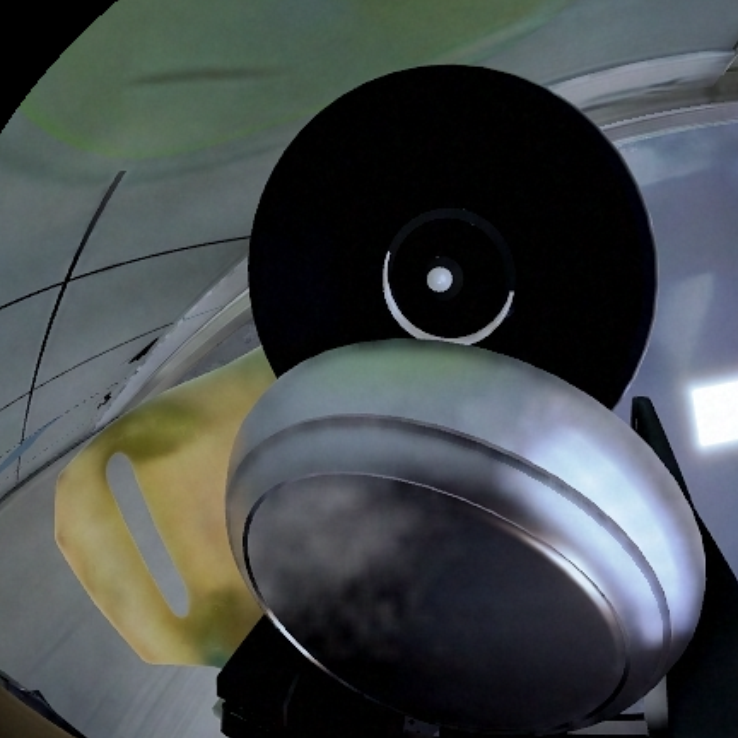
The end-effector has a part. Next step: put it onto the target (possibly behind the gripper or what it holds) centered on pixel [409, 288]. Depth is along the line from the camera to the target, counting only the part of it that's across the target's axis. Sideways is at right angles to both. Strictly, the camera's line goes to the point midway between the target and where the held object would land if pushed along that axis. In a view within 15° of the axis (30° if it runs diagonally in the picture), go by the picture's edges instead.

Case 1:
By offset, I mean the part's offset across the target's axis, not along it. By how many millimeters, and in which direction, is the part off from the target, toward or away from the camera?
19.3 mm away from the camera
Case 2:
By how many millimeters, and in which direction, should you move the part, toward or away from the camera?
19.3 mm toward the camera
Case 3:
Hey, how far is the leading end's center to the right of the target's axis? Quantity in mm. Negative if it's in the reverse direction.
+28.5
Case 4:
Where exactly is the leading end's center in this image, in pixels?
(440, 590)
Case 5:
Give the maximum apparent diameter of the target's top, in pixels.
432
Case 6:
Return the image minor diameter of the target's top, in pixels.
410
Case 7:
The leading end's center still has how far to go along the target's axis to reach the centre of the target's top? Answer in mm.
17.6 mm
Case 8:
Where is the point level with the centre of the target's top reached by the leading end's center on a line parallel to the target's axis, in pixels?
(480, 508)
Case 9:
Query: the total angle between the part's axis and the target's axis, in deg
2
